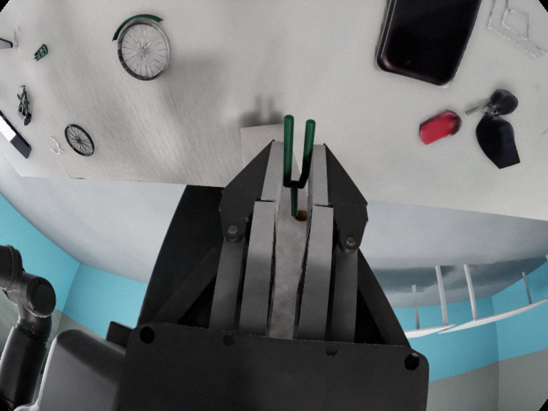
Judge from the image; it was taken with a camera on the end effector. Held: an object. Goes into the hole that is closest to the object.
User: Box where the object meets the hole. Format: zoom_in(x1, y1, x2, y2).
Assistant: zoom_in(240, 160, 340, 260)
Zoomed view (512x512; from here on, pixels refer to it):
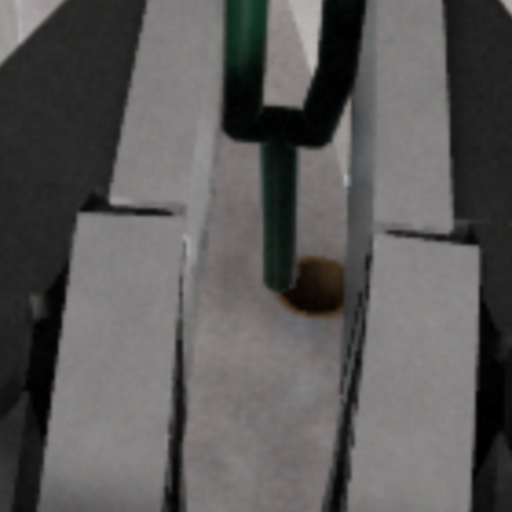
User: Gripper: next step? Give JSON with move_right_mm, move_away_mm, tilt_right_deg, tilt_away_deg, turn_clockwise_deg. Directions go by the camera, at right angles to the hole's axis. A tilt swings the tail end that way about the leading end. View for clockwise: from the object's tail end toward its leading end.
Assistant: {"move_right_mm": 4.8, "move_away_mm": 2.8, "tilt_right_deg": 1, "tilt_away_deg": 0, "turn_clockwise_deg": 0}
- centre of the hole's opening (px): [314, 286]
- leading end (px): [278, 282]
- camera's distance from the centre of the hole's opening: 16.2 cm
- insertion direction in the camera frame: [0.02, 0.60, 0.80]
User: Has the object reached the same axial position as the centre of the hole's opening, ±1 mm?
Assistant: no
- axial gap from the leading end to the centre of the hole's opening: 4 mm
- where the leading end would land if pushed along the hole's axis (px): [277, 299]
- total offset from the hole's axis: 6 mm
